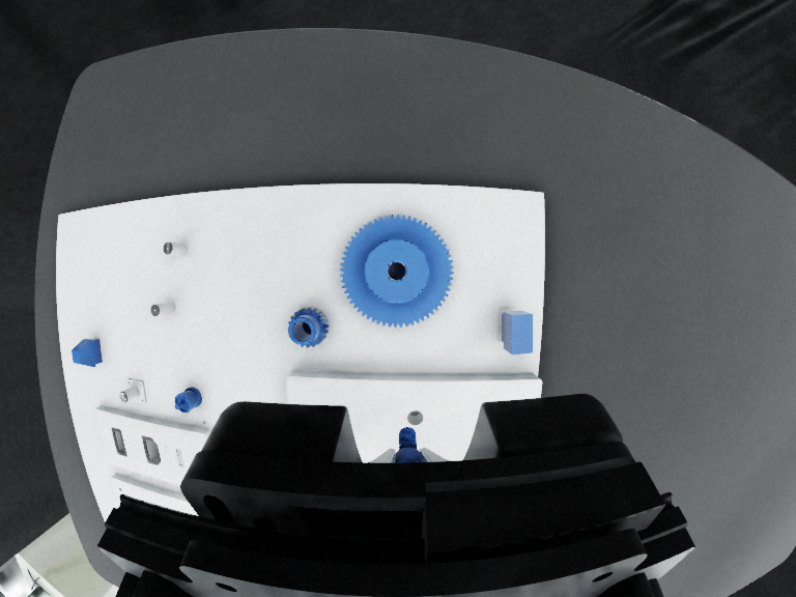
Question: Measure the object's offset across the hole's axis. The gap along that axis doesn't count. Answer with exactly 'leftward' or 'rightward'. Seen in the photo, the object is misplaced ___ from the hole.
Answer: leftward
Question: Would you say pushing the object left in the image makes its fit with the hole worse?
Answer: Yes
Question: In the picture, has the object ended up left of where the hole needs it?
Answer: Yes
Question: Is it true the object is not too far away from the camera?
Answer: Yes
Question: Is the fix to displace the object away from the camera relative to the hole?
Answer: Yes
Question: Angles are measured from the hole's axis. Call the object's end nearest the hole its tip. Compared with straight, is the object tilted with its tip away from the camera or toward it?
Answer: It's tilted with its tip toward the camera.
